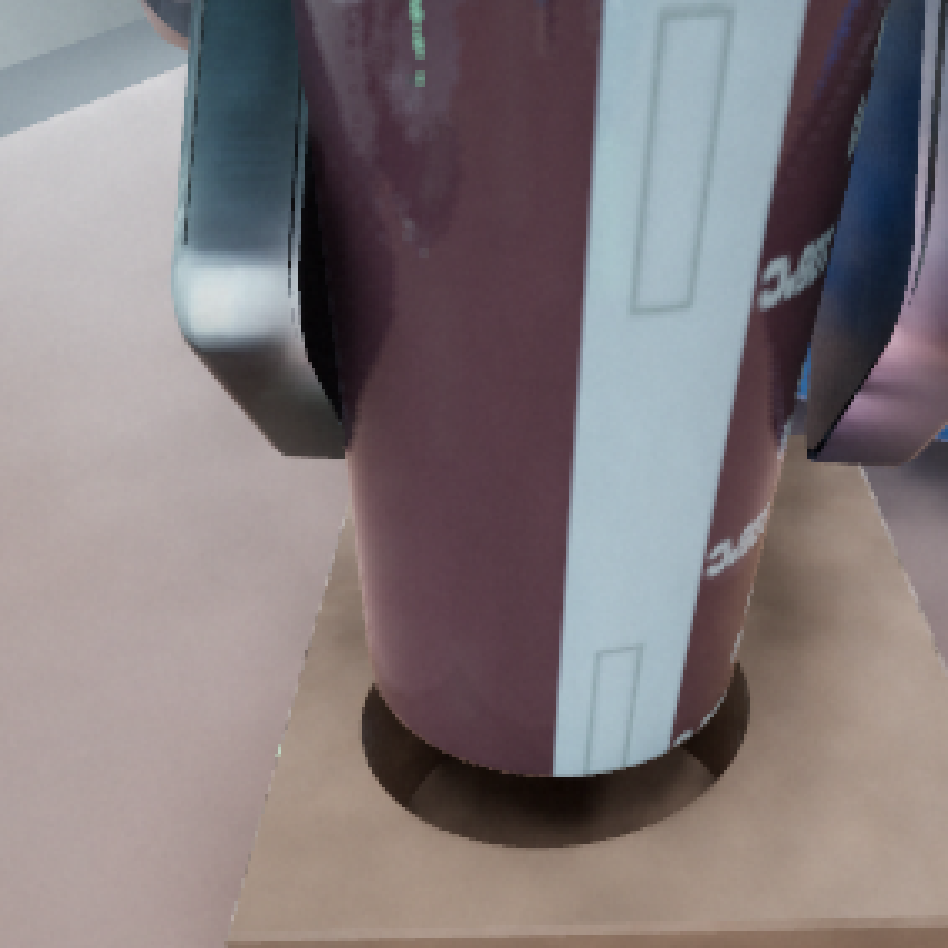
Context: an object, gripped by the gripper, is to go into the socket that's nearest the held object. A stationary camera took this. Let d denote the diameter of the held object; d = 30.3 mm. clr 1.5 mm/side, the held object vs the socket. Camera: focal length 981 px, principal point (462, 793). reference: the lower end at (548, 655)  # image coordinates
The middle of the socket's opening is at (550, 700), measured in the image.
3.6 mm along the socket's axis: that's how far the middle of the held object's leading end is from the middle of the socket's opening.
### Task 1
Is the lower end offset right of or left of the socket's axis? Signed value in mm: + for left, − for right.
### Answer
-0.3
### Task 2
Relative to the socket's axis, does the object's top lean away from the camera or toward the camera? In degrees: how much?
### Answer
1° toward
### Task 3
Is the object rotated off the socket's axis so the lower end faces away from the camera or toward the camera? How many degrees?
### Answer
1° away
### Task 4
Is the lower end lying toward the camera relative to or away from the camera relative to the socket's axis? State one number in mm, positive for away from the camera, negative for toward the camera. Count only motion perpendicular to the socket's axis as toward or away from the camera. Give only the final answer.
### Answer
+1.7
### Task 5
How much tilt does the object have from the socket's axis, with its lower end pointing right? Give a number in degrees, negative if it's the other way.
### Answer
-6
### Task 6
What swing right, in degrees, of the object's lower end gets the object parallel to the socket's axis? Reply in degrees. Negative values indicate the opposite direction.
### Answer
+6
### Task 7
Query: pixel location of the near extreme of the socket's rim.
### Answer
(563, 847)
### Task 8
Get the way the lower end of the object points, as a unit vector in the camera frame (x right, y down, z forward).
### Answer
[0.02, 0.68, 0.74]
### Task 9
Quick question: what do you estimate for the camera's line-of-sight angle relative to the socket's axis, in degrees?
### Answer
49
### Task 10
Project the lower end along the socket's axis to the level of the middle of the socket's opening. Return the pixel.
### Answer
(551, 687)
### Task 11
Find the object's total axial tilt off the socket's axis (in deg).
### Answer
7
